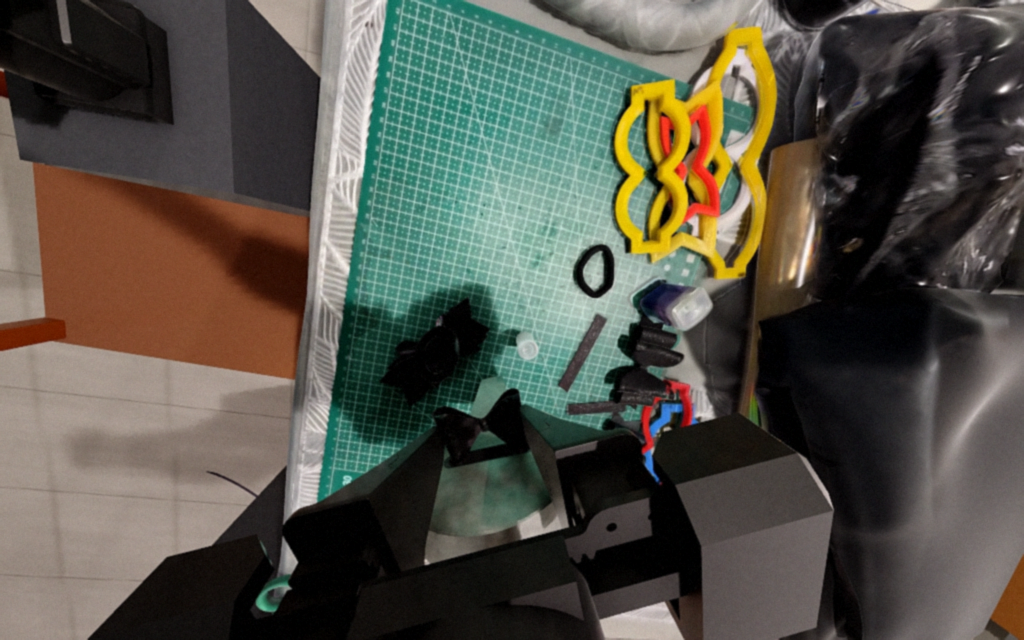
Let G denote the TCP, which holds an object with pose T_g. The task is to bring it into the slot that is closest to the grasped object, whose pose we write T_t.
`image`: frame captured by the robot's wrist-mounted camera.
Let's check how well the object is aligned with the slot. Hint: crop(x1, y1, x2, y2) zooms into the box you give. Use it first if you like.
crop(400, 350, 560, 510)
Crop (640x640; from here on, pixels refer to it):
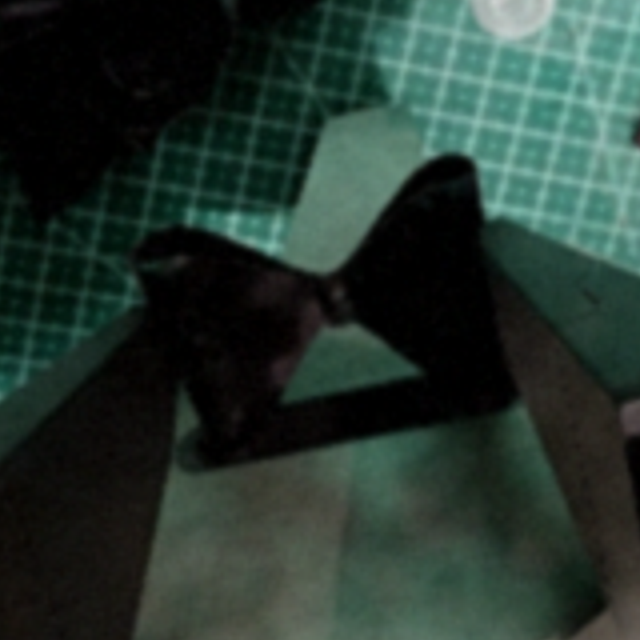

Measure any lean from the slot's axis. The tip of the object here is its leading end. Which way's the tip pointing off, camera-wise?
Away from the camera.

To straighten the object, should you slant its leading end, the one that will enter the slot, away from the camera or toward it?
toward

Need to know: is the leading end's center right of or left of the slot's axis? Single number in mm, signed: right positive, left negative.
0

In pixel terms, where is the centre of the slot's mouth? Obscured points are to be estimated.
(360, 414)

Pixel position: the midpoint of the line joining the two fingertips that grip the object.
(334, 279)

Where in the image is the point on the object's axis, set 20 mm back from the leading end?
(326, 290)

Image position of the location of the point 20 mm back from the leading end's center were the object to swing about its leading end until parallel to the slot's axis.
(327, 283)
